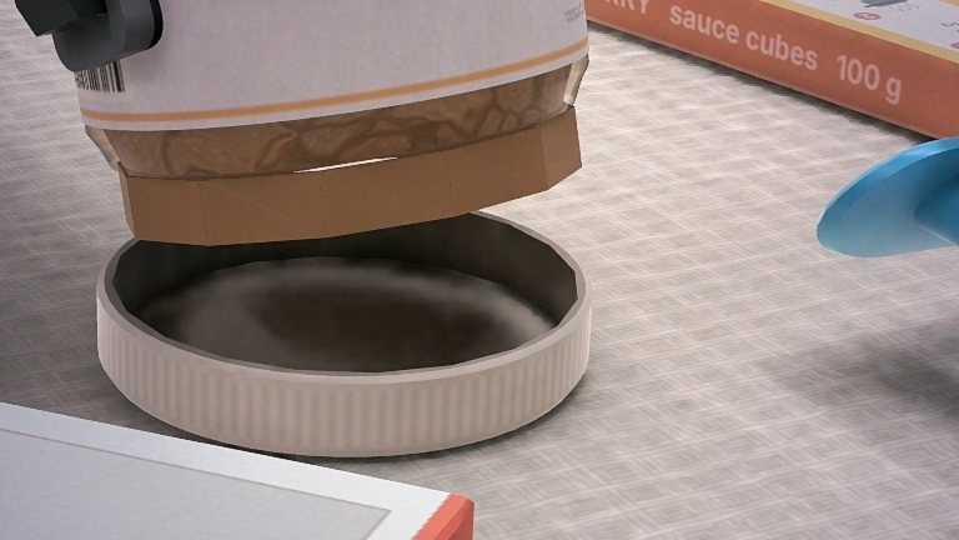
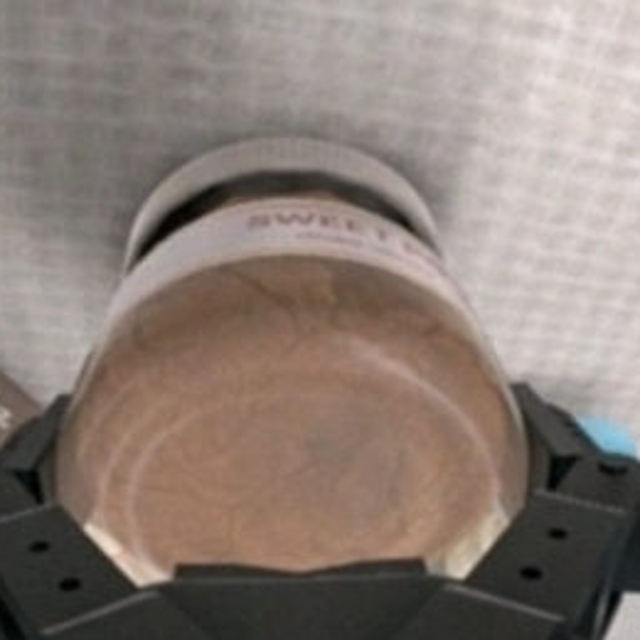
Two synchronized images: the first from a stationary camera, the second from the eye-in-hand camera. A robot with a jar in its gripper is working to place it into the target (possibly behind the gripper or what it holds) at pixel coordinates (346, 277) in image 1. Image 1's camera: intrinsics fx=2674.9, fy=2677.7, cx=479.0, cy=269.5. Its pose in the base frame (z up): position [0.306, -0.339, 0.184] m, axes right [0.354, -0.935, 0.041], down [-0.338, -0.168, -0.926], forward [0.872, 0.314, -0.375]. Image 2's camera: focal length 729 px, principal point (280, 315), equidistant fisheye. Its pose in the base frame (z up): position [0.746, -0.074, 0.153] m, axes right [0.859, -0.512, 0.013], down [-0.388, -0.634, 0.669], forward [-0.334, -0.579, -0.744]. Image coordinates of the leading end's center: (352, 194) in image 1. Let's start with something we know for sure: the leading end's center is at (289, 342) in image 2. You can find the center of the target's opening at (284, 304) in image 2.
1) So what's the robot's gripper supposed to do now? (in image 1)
Swing the jar's rear end 9° right and 11° towards the camera, pivoting on its leading end. Move the jar 1.0 mm towards the camera. Then slide it straight in.
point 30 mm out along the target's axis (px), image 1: (350, 106)
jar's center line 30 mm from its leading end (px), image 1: (327, 14)
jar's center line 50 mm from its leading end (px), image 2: (292, 479)
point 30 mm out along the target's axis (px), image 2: (286, 392)
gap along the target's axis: 14.4 mm
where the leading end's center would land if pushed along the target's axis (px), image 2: (288, 302)
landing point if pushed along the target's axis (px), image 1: (350, 275)
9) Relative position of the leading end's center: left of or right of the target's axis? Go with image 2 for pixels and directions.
right
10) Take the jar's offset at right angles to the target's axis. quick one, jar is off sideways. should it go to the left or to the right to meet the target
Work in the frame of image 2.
to the left
